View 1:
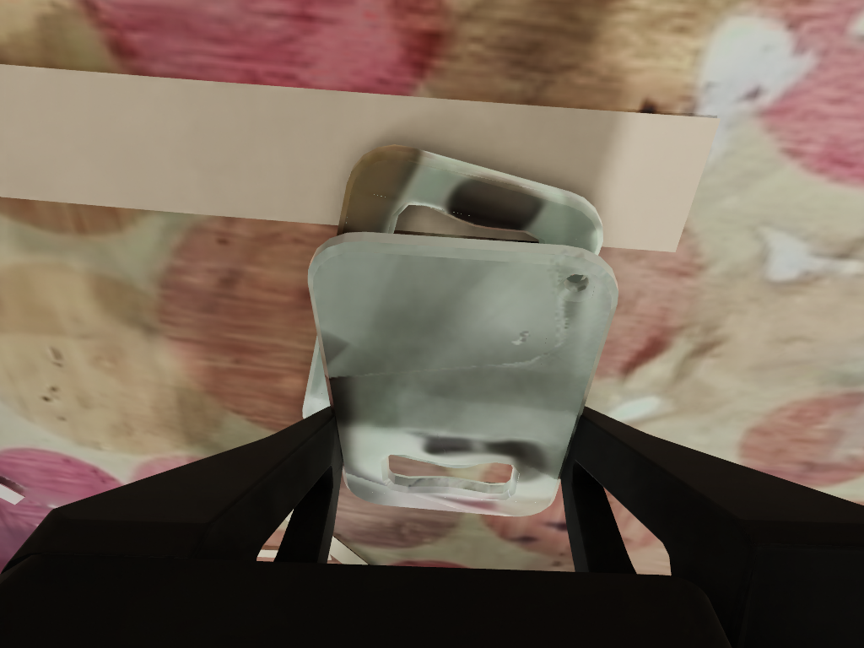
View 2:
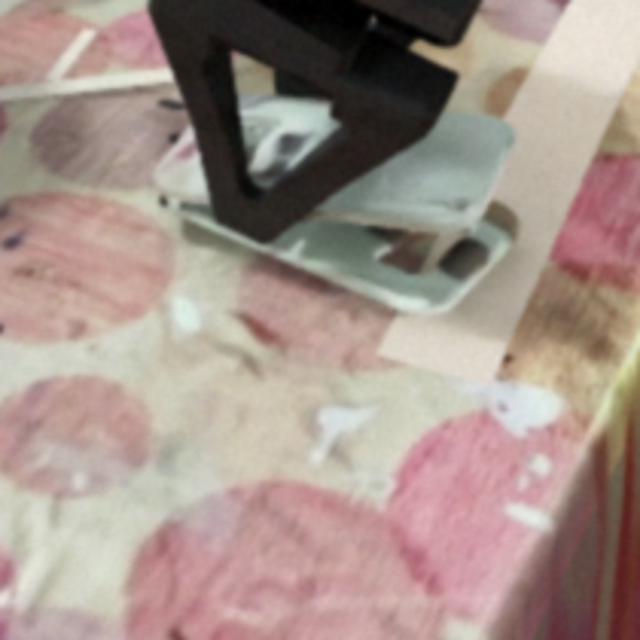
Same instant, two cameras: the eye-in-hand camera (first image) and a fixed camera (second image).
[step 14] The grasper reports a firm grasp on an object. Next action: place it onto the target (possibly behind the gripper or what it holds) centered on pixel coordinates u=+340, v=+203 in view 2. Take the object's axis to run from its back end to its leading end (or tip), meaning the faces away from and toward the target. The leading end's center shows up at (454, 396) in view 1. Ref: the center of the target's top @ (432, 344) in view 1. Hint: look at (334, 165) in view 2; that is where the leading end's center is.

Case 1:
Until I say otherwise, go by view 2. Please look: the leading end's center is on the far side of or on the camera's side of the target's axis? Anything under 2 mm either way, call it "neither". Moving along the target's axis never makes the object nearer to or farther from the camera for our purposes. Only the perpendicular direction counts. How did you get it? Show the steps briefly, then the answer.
View 2: leading end at (334, 165), target at (340, 203)
View 1: leading end at (454, 396), target at (432, 344)
Let g be the gap along the axis, d the offset away from view 2's camera, and s the offset to the right in view 2
s ≈ -1.7 mm
In view 2 it looks 9.2 mm out along the axis: 0.82 g + 0.58 d = 9.2
In view 1 it looks 5.5 mm across the axis (right is positive): -0.93 d - 0.37 s = 5.5
Solving: g = 14.9 mm, d = -5.2 mm
Answer: Camera's side

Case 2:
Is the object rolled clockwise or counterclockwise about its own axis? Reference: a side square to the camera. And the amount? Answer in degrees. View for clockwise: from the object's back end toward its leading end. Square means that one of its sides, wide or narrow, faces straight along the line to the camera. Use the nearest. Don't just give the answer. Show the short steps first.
Across its leading end, its midline runs from (181, 148) to (500, 183)
Square to the camera, that would run from (168, 183) to (503, 147)
So it's rolled about 23° clockwise
Answer: 23 degrees clockwise

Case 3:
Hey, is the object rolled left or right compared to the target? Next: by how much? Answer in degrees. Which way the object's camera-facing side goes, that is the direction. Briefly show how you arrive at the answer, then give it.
Across its leading end, its midline runs from (181, 148) to (500, 183)
Matched to the target, that would run from (199, 130) to (485, 204)
So it's rolled about 13° right
Answer: 13 degrees right

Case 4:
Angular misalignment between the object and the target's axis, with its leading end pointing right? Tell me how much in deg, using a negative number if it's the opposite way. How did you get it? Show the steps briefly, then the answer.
Leading end at (334, 165)
10 mm back along its center line: (330, 130)
If it were straight, that would be at (335, 131)
The difference has a component of 4.9 px left
At about 4.07 px/mm, that's 4.9 / 4.07 = 1.2 mm
Its back end leans asin(1.2 / 10) = 7° that way, so its leading end points right
Answer: 7

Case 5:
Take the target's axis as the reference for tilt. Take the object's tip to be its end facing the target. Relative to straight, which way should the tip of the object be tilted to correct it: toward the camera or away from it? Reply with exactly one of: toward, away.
away

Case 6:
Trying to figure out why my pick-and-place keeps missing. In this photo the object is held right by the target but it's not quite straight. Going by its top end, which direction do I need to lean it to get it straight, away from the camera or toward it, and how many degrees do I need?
Toward the camera, 3°

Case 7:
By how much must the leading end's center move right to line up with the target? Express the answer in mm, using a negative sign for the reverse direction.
1.7
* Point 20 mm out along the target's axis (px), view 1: (424, 413)
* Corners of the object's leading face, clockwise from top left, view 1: (304, 222), (629, 244), (548, 505), (349, 487)
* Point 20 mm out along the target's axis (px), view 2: (341, 136)
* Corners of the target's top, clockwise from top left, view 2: (151, 193), (259, 108), (535, 212), (438, 316)
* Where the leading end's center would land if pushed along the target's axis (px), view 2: (333, 215)
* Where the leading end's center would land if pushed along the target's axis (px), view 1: (458, 345)
